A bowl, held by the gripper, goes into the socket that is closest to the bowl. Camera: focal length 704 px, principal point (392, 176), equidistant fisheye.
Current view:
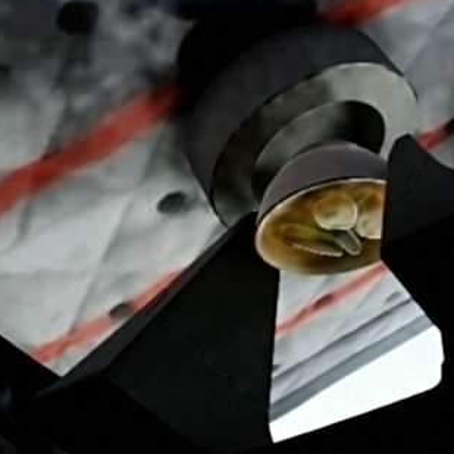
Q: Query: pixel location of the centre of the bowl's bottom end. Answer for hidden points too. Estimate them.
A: (326, 166)
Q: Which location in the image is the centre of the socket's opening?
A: (320, 159)
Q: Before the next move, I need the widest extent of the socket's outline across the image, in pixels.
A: 152
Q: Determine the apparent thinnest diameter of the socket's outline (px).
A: 88
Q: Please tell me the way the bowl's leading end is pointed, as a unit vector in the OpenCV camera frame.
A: [-0.22, -0.79, 0.58]
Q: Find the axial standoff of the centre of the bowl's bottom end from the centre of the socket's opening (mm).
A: 5
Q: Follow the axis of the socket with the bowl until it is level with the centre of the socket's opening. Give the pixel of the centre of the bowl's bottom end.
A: (318, 154)
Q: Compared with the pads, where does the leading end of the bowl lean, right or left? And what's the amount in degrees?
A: 1° left
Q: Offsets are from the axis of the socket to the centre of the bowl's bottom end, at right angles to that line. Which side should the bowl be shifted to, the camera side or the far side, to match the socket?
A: The far side, 2 mm.
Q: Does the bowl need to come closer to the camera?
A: No.
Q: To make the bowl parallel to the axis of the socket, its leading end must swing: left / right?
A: left
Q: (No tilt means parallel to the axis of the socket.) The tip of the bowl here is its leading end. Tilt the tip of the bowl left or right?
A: Left
